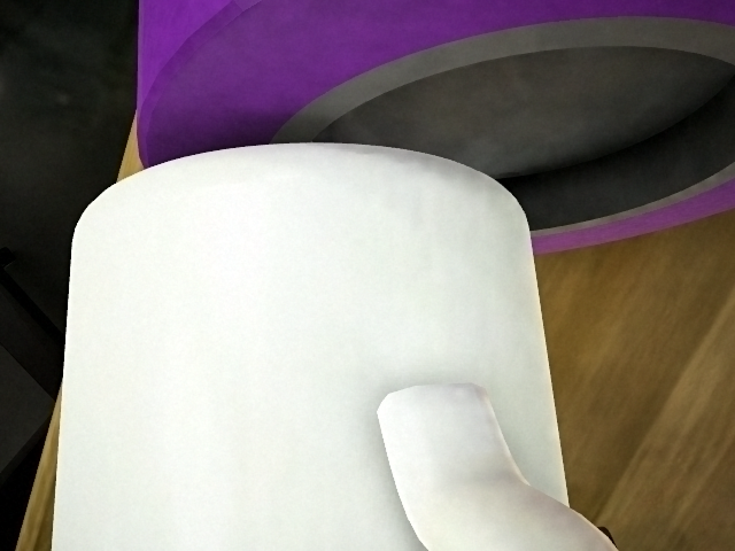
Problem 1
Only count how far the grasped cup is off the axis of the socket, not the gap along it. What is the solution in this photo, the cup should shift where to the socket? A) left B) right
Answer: B
